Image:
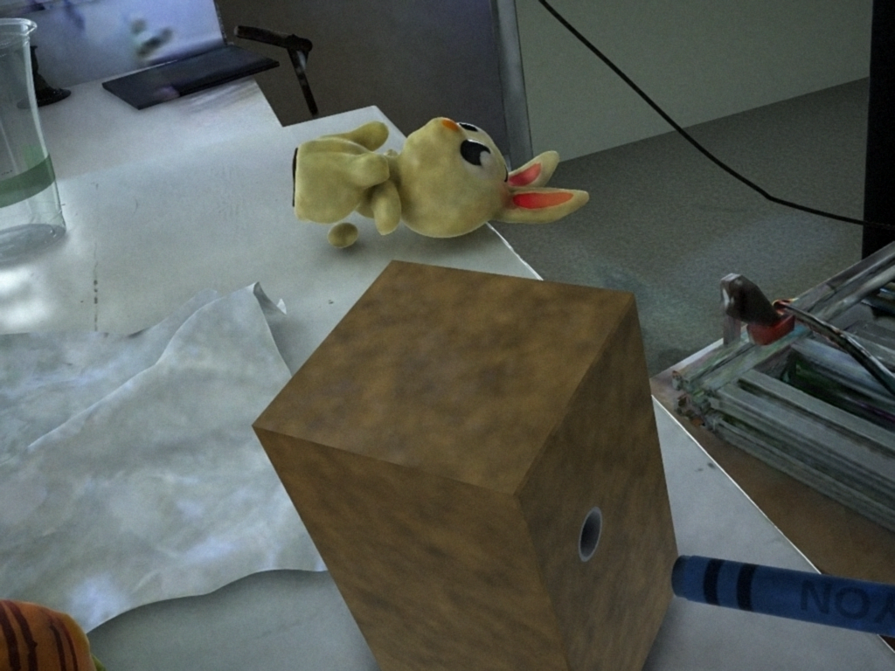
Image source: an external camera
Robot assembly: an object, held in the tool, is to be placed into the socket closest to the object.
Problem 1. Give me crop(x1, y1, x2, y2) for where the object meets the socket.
crop(450, 321, 800, 671)
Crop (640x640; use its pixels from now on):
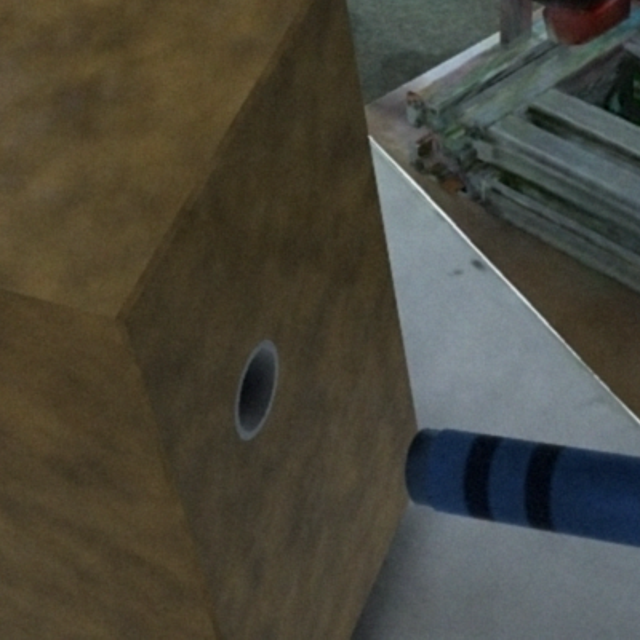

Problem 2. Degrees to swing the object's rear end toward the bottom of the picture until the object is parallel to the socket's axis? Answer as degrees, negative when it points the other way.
6

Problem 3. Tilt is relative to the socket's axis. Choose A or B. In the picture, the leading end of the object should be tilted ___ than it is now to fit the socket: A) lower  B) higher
B

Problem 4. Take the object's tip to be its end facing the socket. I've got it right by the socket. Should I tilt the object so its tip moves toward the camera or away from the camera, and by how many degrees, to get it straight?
Tip toward the camera, 8°

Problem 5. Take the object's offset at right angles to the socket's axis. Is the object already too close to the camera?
Yes

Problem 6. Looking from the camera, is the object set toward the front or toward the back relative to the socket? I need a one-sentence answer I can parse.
It is set toward the front.
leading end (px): [418, 466]
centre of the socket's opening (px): [257, 390]
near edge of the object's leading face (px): [402, 462]
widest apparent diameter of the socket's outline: 86 px
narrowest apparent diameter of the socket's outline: 31 px
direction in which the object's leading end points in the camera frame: [-0.79, -0.01, 0.61]
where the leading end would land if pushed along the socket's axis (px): [243, 416]
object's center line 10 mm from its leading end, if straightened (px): [521, 495]
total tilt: 10°
